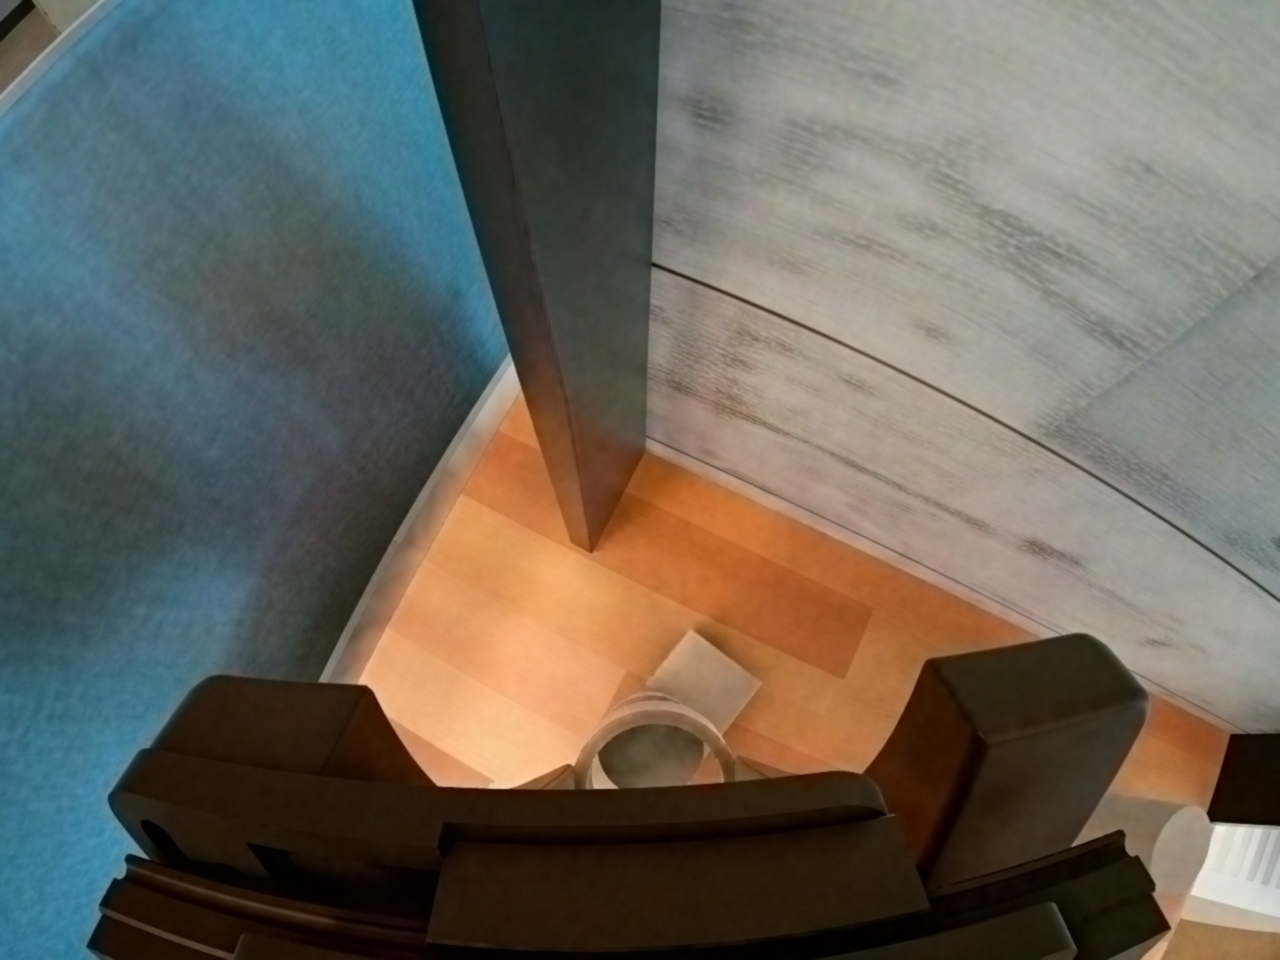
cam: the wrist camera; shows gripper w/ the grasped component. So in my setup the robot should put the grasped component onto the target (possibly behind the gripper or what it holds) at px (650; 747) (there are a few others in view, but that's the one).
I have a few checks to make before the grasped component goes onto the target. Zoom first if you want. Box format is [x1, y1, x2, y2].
[510, 650, 790, 930]
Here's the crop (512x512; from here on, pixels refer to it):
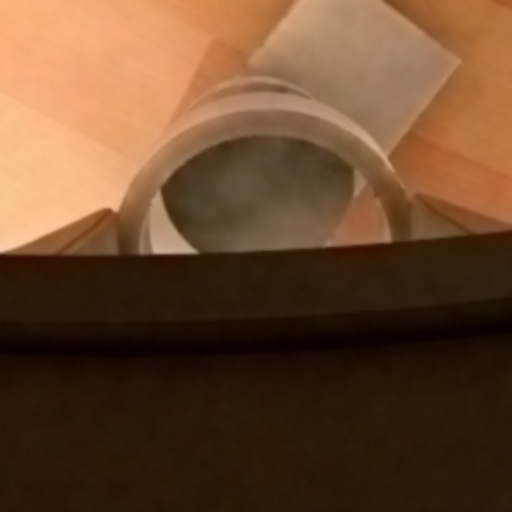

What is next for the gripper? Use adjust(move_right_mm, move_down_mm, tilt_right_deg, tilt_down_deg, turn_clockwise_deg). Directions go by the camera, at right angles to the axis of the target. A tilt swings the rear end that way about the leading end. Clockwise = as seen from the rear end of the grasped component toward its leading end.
adjust(-0.9, -6.7, 0, -6, 0)
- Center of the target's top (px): (257, 178)
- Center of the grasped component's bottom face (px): (264, 226)
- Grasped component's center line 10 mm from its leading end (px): (265, 244)
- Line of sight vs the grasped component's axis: 15°
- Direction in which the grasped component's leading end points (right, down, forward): [0.01, 0.20, 0.98]
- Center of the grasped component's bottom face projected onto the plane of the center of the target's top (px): (263, 222)
